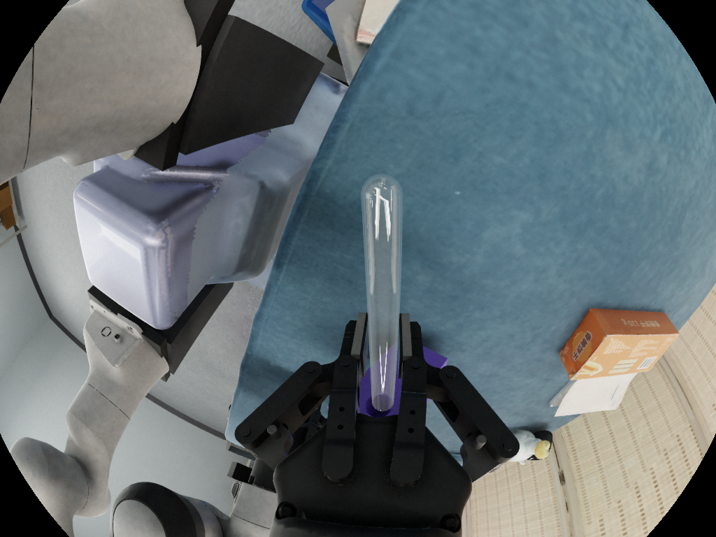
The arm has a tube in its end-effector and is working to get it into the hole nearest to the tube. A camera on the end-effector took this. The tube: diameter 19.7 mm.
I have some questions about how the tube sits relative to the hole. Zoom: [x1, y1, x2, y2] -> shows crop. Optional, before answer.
[340, 330, 440, 430]
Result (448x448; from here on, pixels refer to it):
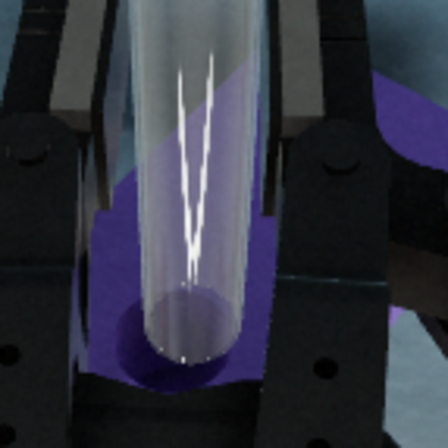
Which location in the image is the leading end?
(192, 323)
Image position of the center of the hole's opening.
(173, 340)
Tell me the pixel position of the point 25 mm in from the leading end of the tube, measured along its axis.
(193, 261)
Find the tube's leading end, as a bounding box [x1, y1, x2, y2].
[144, 283, 240, 364]
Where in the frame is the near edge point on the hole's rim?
(173, 392)
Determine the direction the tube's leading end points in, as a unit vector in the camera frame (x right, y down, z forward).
[0.06, 0.84, 0.54]
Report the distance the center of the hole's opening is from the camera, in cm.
26.4 cm
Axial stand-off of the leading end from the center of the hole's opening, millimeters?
6.3 mm
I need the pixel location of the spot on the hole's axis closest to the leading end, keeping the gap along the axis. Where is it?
(172, 326)
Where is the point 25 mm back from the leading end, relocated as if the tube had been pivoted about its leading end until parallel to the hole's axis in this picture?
(192, 261)
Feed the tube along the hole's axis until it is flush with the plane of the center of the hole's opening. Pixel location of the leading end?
(192, 337)
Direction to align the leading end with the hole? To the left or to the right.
Left
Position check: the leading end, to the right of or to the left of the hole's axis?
Right
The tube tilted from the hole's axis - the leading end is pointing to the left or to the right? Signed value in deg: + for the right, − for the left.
-1
